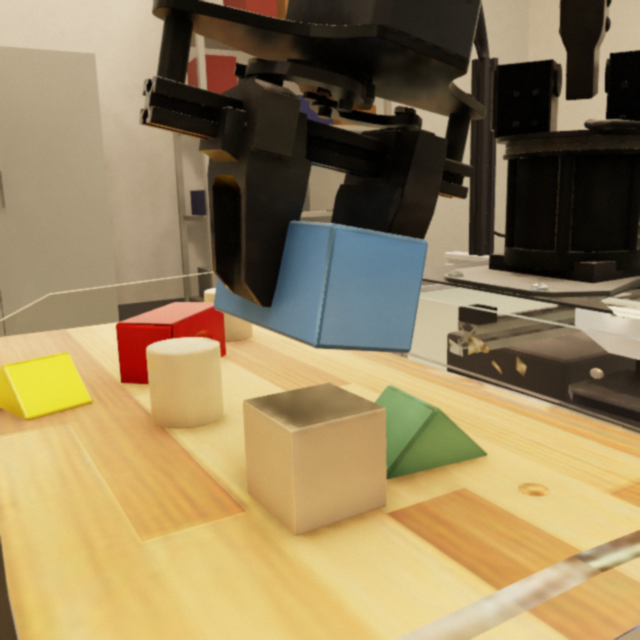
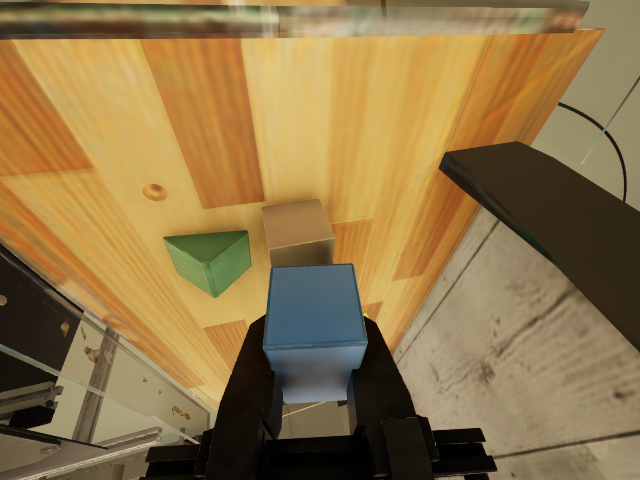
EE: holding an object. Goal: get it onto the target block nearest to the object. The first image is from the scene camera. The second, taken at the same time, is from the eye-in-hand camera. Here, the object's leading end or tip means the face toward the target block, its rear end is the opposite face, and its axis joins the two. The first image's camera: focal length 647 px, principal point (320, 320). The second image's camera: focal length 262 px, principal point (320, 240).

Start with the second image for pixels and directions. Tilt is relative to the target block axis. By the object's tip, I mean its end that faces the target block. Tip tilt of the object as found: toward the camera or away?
As found, the tip is tilted 2.1° away from the camera.

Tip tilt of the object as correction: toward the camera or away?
As correction, the tip should be tilted 2.1° toward the camera.

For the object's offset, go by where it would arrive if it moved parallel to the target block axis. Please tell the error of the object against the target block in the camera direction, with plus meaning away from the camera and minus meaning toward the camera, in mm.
+4.3 mm

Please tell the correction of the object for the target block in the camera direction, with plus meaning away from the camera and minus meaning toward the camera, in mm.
-4.3 mm

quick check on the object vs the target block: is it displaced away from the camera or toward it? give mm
away from the camera, 4.3 mm

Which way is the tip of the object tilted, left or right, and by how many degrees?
Right, 11.1 degrees

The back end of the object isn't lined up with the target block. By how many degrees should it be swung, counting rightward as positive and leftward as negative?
+11.1°
